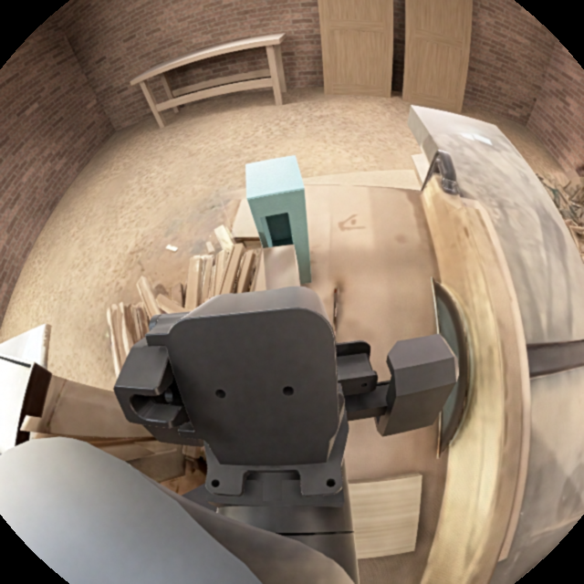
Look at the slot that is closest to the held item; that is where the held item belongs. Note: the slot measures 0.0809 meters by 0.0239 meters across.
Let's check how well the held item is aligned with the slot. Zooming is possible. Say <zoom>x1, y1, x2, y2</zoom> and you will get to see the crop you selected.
<zoom>210, 180, 370, 340</zoom>
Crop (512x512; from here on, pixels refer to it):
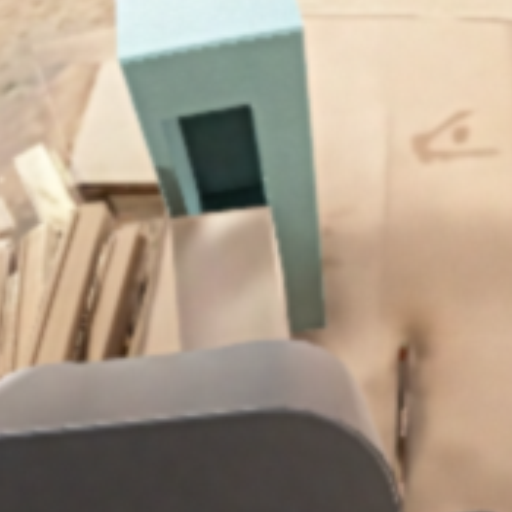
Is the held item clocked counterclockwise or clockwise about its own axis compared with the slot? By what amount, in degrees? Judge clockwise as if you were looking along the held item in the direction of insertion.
0°
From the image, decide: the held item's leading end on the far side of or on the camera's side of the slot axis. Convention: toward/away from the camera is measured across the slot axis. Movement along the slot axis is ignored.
Camera's side
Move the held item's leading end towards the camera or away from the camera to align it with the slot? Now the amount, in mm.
5.2 mm away
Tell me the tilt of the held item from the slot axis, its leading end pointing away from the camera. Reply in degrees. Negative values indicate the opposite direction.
-20
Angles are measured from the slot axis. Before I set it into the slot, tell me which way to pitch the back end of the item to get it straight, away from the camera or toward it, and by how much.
Toward the camera by 20°
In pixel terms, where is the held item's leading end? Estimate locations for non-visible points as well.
(236, 254)
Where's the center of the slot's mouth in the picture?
(227, 204)
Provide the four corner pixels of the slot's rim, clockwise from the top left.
(160, 120), (252, 103), (278, 270), (209, 282)
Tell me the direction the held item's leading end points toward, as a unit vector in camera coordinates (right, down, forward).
[-0.10, -0.99, 0.12]
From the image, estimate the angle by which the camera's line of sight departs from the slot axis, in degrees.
52
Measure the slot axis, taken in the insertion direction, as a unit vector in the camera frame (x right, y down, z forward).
[-0.14, -0.88, 0.45]
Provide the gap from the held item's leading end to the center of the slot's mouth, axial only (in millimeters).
21.7
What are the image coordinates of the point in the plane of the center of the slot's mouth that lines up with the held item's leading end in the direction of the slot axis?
(227, 194)
